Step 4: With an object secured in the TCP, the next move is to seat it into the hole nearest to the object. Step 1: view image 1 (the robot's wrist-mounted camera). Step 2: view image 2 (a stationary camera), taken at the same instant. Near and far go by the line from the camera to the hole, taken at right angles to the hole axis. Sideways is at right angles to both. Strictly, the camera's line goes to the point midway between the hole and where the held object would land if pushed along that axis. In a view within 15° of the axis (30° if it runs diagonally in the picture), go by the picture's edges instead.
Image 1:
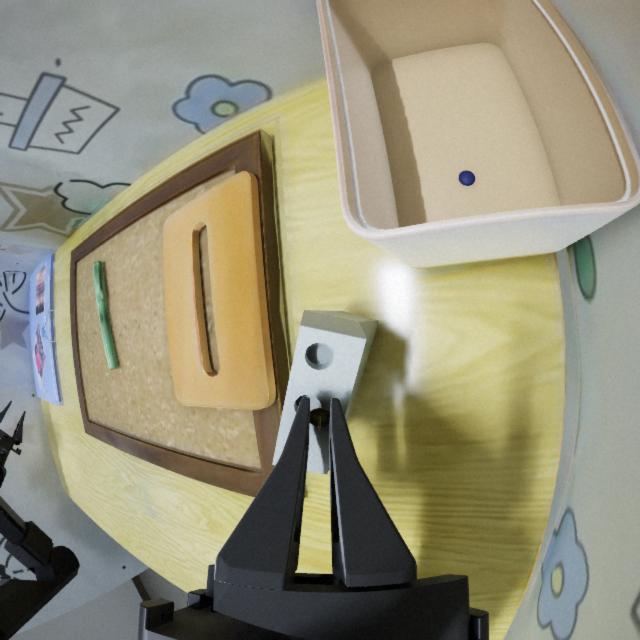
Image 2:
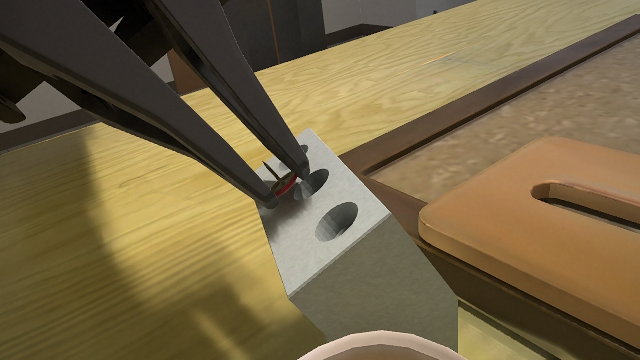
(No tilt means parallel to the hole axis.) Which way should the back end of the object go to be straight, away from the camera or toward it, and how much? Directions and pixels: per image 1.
Toward the camera, 9 degrees.

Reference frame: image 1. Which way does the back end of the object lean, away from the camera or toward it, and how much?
Away from the camera, 9 degrees.

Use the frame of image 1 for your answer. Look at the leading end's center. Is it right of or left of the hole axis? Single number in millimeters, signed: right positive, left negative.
5.7

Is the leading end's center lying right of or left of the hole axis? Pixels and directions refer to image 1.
right

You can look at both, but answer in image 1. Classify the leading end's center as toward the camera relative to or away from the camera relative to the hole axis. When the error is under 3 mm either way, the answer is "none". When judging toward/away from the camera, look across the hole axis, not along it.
none

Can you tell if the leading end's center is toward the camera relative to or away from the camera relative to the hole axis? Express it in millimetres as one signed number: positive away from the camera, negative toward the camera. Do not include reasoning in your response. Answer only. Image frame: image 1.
2.0

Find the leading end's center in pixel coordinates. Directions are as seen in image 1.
(319, 414)

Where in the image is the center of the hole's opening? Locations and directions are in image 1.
(307, 406)

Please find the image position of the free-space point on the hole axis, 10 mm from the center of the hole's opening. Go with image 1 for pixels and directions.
(306, 417)

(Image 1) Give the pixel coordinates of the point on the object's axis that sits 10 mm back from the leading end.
(319, 429)

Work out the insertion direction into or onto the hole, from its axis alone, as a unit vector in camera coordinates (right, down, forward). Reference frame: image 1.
[0.00, -0.23, 0.97]

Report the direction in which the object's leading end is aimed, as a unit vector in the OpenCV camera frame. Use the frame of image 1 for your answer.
[0.01, -0.38, 0.92]

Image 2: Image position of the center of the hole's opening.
(311, 184)

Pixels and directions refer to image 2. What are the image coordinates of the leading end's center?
(287, 188)

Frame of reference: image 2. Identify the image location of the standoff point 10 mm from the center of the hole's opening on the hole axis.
(289, 159)

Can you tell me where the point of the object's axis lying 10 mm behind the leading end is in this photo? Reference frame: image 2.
(264, 163)

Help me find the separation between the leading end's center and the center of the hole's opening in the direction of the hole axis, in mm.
3.1 mm

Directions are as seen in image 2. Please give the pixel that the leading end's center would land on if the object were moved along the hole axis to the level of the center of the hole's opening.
(294, 196)

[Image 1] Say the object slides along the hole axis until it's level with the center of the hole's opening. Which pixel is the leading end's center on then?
(319, 411)

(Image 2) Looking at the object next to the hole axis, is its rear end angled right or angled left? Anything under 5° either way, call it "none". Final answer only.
none
